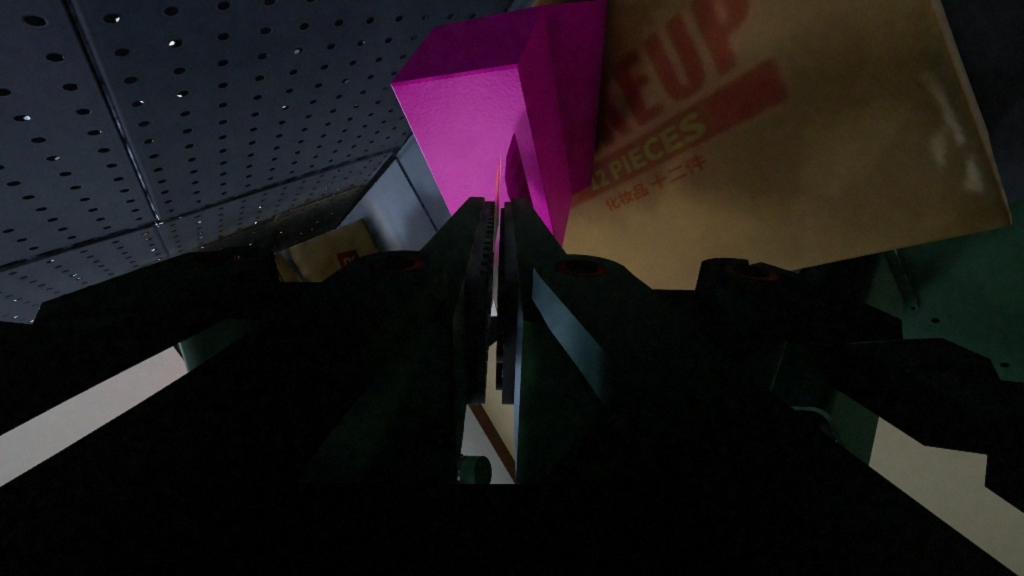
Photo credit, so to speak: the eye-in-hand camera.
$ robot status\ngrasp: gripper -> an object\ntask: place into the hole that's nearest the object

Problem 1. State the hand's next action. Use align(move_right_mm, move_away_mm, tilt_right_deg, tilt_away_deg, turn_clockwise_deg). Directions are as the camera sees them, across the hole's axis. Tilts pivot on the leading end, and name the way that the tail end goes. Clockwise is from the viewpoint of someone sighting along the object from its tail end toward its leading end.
align(0.5, 0.0, -9, 19, 0)
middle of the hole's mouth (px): (518, 194)
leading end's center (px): (509, 220)
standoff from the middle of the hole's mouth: 15.7 mm
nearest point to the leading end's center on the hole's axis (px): (510, 221)
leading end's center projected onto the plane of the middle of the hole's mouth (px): (517, 193)
